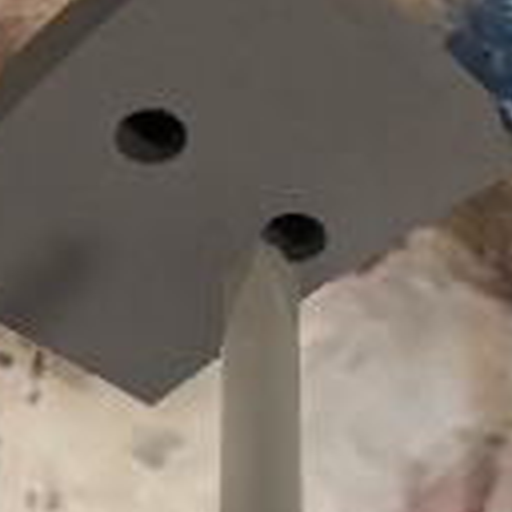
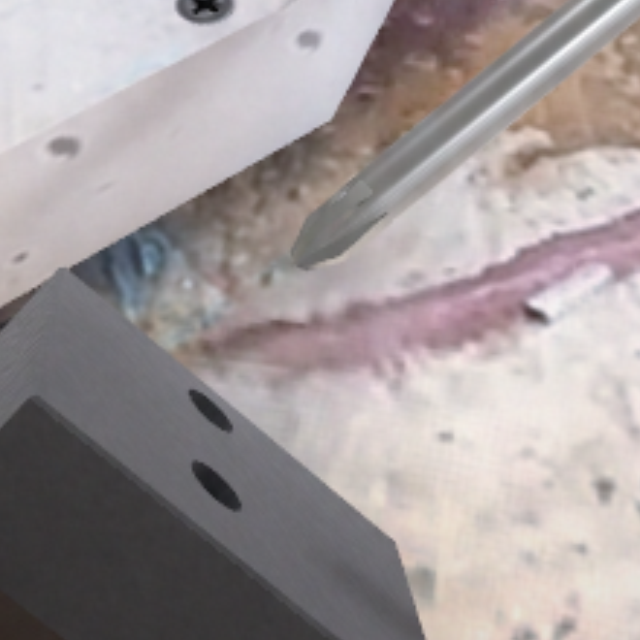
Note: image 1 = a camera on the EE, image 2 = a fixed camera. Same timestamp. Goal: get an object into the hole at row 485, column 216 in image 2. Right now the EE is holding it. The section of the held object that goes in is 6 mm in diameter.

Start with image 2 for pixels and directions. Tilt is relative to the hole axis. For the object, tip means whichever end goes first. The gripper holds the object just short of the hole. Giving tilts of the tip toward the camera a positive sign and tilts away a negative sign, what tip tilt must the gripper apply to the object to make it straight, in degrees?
-13°

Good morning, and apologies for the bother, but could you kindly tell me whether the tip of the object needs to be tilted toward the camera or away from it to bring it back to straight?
Away

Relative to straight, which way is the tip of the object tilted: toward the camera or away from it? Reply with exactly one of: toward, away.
toward

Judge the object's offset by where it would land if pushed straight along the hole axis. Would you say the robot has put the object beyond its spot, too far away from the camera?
Yes

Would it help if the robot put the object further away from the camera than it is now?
No

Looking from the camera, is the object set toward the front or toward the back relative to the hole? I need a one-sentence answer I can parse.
It is set toward the back.

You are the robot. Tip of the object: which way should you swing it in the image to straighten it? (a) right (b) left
a

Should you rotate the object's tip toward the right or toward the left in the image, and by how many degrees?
Toward the right, 7°

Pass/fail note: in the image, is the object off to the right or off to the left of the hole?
Off to the left
